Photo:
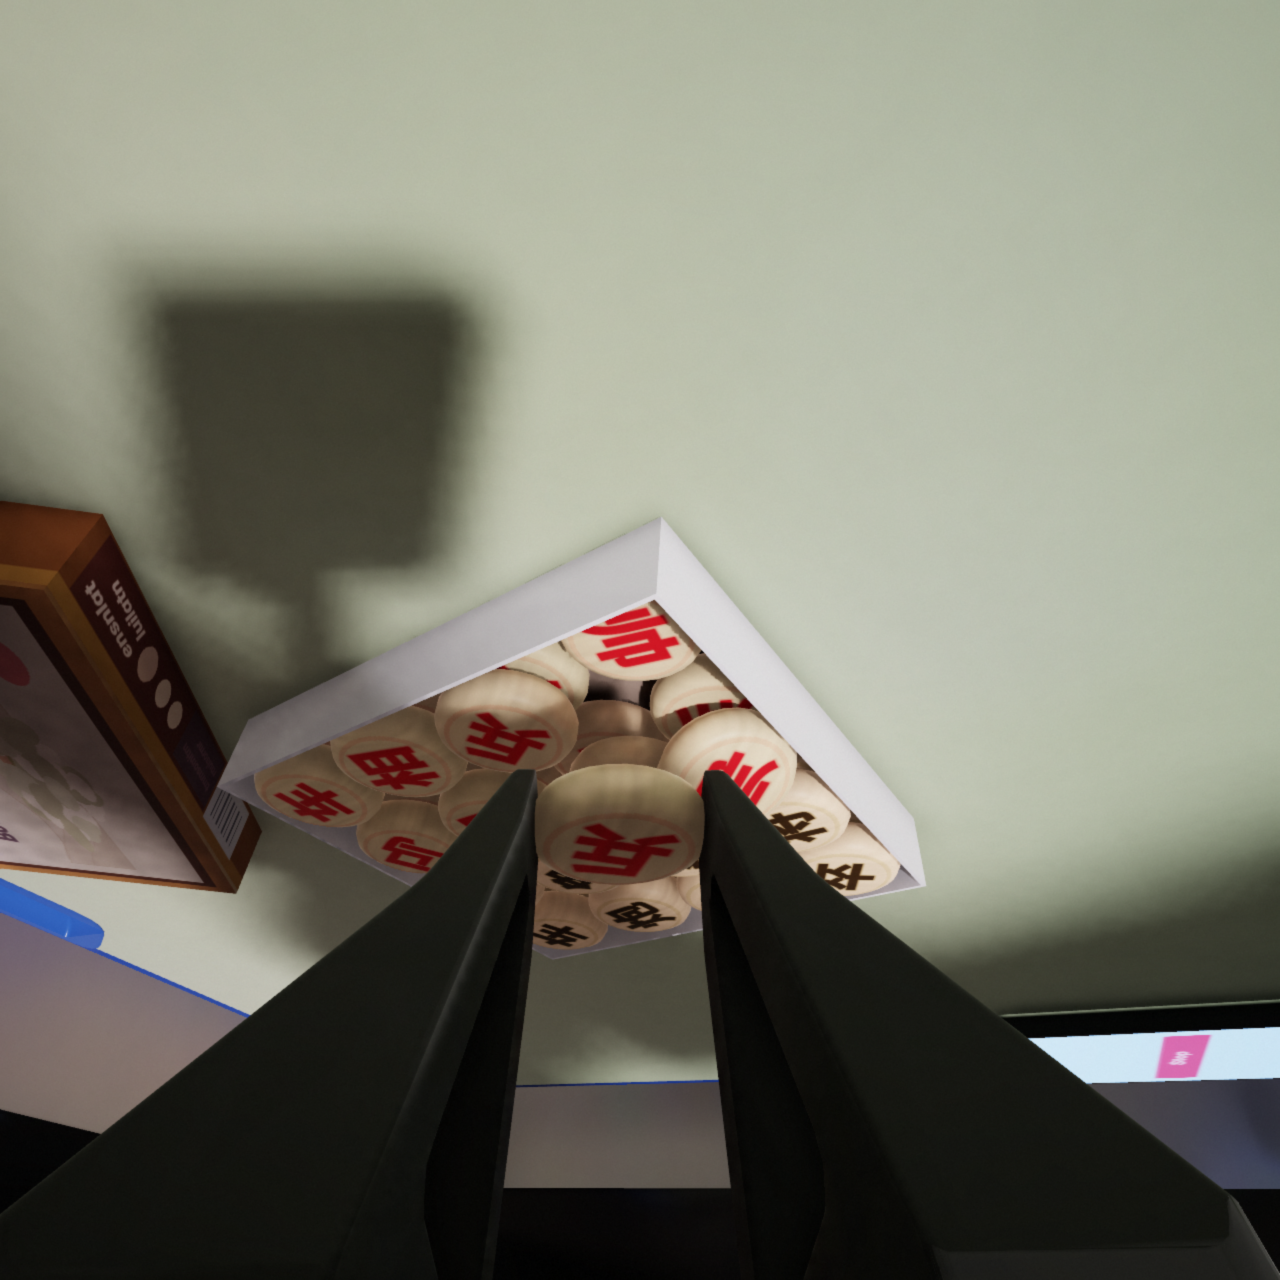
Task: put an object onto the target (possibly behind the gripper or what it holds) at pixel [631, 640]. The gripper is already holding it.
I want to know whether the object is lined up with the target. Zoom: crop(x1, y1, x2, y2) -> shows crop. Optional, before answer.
crop(420, 530, 830, 940)
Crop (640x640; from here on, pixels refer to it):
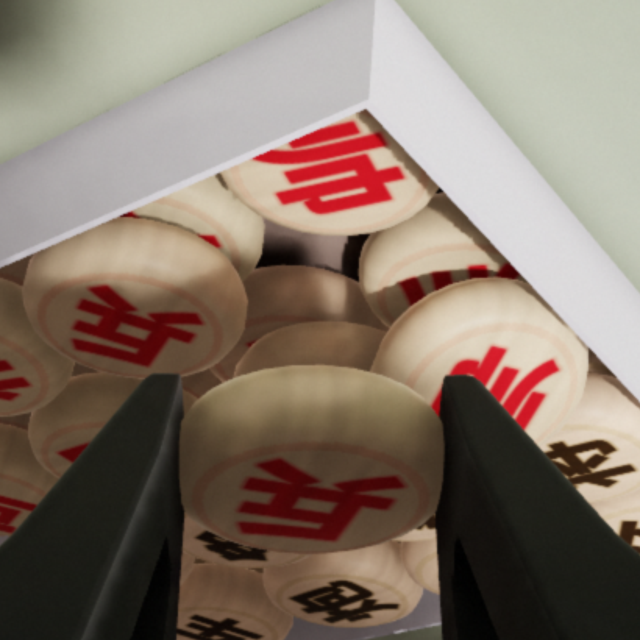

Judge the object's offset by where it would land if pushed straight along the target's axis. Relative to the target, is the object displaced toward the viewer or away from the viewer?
Away from the viewer

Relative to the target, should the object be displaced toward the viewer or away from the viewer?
Toward the viewer

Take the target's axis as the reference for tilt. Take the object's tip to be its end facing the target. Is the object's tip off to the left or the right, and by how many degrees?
The left, 4°

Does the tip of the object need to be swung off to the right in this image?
Yes.

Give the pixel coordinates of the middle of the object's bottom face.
(311, 426)

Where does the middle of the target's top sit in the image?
(329, 172)

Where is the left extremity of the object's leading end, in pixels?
(179, 424)

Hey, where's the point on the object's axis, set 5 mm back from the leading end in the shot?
(311, 473)

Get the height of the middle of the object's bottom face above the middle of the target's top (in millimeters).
28.9 mm

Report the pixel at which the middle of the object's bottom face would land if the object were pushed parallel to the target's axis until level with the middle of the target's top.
(331, 197)

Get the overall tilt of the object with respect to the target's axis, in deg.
4 degrees
